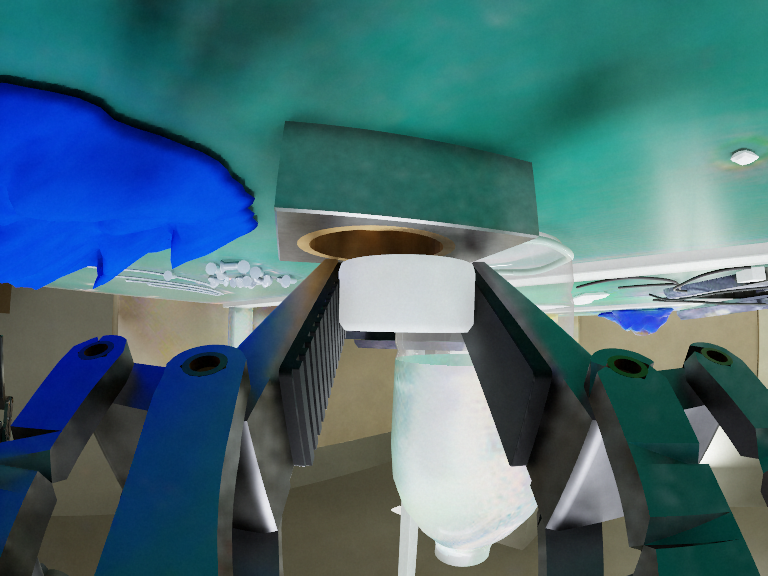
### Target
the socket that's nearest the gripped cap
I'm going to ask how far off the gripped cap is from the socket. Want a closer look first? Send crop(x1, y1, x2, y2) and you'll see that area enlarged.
crop(190, 130, 530, 470)
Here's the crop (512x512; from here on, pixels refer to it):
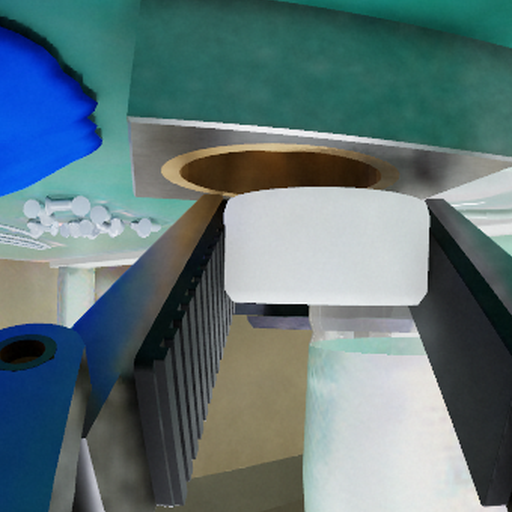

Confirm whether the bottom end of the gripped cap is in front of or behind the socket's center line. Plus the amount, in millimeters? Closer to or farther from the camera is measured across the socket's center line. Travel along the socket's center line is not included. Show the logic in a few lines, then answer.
Leading end at (326, 206), socket at (280, 177)
Gap along the axis ≈ 5.7 mm
Pushed straight in, it lands at (327, 175)
Its miss has a component of 3.3 px toward the viewer
Scale that way ≈ 1.27 px/mm
Offset = 3.3 / 1.27 = 2.6 mm
Answer: 2.6 mm in front
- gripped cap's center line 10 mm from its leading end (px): (326, 263)
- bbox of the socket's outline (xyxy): [179, 150, 381, 197]
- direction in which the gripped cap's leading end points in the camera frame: [0.02, -0.99, 0.11]
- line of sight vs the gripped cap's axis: 81 degrees
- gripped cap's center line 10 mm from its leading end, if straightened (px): (326, 263)
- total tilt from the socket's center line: 1 degree
